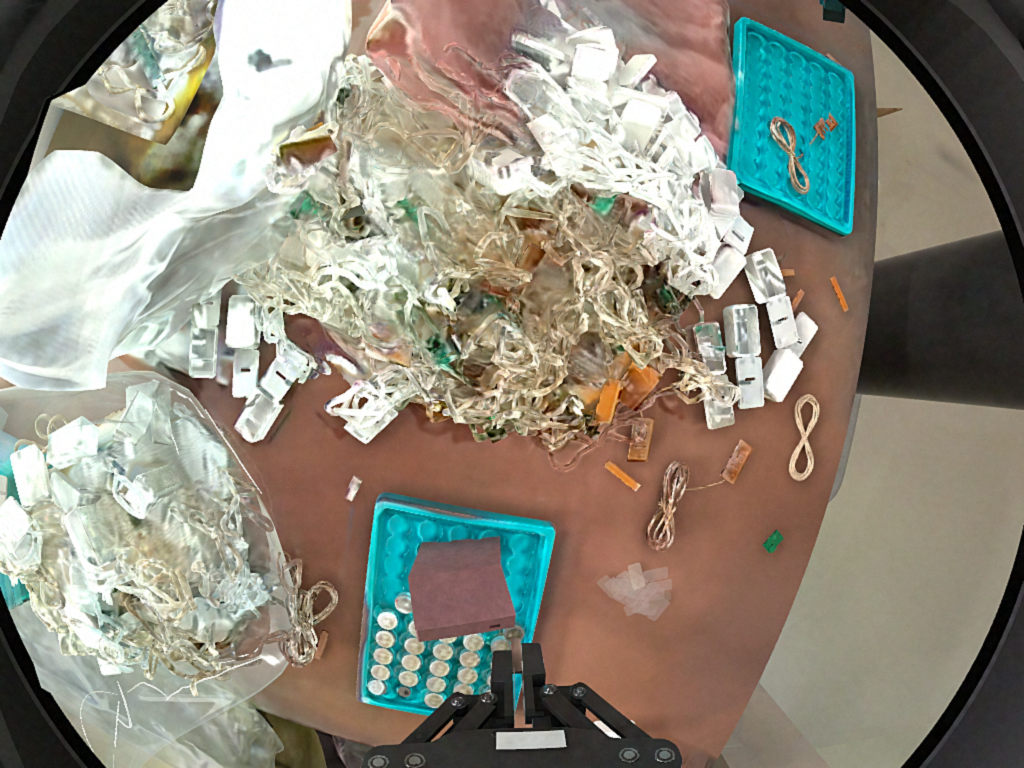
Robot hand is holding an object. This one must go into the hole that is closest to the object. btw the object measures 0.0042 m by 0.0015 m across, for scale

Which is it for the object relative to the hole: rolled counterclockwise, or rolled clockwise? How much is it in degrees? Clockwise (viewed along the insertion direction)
Can't tell exactly from this view: probably between 29° clockwise and 18° counterclockwise. I'd look again from closer, or from another side.
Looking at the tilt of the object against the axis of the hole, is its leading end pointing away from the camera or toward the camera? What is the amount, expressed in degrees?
Away, 25°
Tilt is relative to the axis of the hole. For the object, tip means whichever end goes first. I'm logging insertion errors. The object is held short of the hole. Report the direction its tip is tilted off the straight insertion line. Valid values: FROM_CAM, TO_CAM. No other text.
FROM_CAM
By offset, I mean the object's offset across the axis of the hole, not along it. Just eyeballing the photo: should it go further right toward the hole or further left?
It should go further left.
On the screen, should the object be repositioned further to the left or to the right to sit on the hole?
It should be repositioned further to the left.
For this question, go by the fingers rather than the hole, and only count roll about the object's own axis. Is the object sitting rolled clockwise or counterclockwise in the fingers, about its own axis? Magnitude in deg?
Unclear from this view: probably between 41° clockwise and 6° counterclockwise. I'd look again from closer, or from another side.
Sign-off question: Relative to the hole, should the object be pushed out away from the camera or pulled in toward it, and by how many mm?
In toward the camera, 7.9 mm
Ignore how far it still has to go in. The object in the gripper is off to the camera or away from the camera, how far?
Away from the camera, 7.9 mm.
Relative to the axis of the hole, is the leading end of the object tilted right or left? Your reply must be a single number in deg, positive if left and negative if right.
-9
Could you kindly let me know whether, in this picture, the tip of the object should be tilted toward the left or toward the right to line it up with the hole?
The tip should be tilted toward the left.
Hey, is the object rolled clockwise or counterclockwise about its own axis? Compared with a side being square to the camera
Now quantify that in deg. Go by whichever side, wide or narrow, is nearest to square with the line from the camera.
Hard to tell from this view: somewhere between 35° clockwise and 12° counterclockwise. A closer look or another angle would help.
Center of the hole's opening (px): (495, 626)
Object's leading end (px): (515, 639)
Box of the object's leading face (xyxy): [510, 637, 520, 640]
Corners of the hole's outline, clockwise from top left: (489, 625), (501, 623), (501, 626), (489, 628)
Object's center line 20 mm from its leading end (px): (517, 670)
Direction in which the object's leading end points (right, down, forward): [-0.02, -0.16, 0.99]
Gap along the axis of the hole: 4.4 mm
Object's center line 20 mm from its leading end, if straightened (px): (528, 680)
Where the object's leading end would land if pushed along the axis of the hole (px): (513, 630)
